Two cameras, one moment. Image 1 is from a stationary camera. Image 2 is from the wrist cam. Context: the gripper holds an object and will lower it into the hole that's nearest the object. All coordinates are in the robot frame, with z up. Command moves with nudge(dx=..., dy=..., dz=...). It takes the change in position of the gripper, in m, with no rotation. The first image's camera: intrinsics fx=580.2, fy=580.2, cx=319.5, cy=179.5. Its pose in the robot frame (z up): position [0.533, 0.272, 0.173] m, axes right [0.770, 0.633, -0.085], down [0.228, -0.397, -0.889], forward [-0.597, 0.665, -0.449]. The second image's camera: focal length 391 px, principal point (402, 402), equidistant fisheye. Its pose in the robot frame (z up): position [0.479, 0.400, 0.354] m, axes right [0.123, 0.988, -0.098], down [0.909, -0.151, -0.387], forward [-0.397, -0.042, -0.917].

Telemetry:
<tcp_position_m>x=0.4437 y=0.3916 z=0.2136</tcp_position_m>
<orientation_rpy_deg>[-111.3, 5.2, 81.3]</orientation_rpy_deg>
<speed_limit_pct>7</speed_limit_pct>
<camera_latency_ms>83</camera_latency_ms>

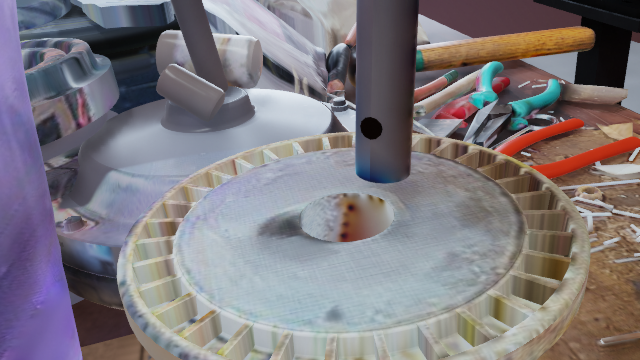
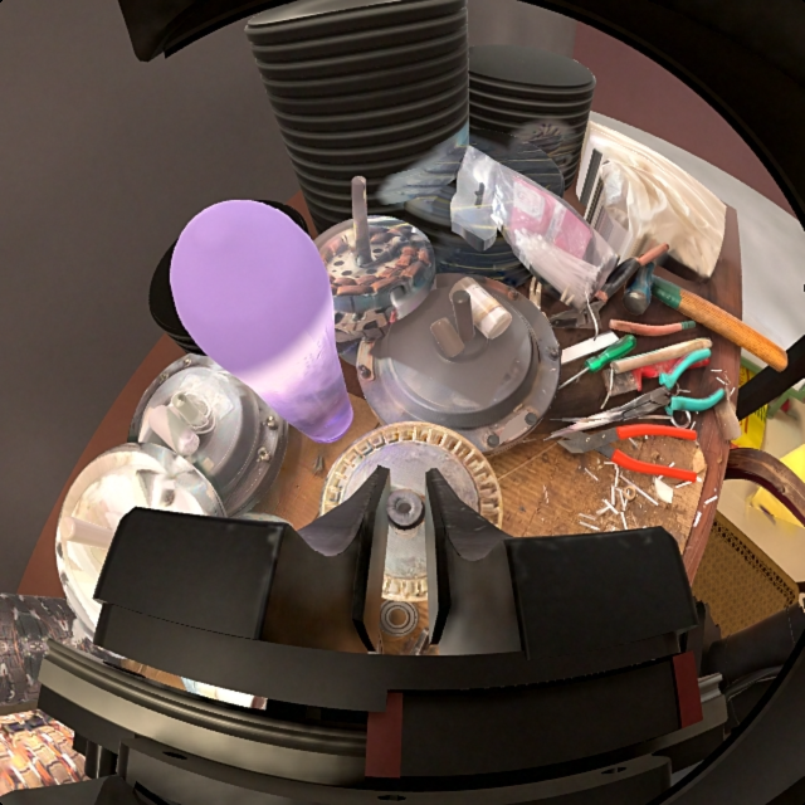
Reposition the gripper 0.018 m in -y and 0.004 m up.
nudge(dx=0.0000, dy=-0.0180, dz=0.0040)
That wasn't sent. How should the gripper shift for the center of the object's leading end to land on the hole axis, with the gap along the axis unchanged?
nudge(dx=-0.0145, dy=0.0019, dz=0.0000)
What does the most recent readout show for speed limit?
7%
